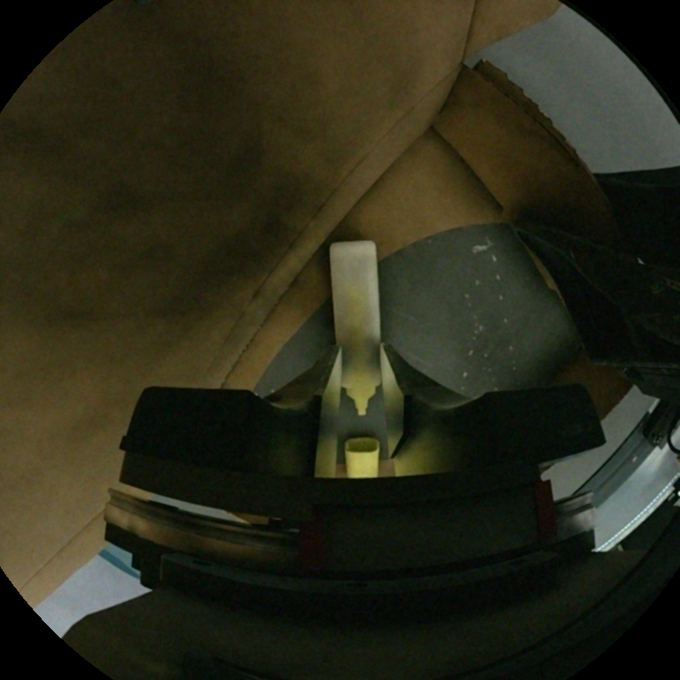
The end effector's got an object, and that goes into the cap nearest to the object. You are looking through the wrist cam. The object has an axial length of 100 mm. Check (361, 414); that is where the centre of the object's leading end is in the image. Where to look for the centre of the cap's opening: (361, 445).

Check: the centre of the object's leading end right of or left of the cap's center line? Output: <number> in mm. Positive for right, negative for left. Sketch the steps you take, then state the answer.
Leading end at (361, 414), cap at (361, 445)
Gap along the axis ≈ 35.2 mm
Pushed straight in, it lands at (362, 454)
Its miss has a component of 0.7 px right
Scale that way ≈ 1.44 px/mm
Offset = 0.7 / 1.44 = 0.5 mm
Answer: 0.5
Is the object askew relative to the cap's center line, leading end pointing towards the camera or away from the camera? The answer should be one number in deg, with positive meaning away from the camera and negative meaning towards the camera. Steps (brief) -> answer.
If it were straight, the object would be seen about 52° from end-on
It's seen about 55° from end-on
Its tail end leans 55 - 52 = 3° away from the camera, so its leading end points towards the camera
Answer: -3
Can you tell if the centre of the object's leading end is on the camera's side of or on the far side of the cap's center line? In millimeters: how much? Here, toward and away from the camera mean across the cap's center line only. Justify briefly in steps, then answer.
Leading end at (361, 414), cap at (361, 445)
Gap along the axis ≈ 35.2 mm
Pushed straight in, it lands at (362, 454)
Its miss has a component of 9.0 px towards the camera
Scale that way ≈ 1.0 px/mm
Offset = 9.0 / 1.0 = 9.0 mm
Answer: Camera's side, 9.0 mm
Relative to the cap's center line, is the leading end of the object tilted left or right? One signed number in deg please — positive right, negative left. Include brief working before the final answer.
Leading end at (361, 414)
50 mm back along its center line: (358, 336)
If it were straight, that would be at (359, 338)
The difference has a component of 1.0 px left
At about 1.89 px/mm, that's 1.0 / 1.89 = 0.5 mm
Its tail end leans asin(0.5 / 50) = 1° that way, so its leading end points right
Answer: 1
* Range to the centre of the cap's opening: 20.3 cm
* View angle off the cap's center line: 46°
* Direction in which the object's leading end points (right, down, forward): [0.07, 0.94, 0.33]
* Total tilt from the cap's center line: 4°
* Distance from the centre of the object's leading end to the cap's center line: 9.0 mm
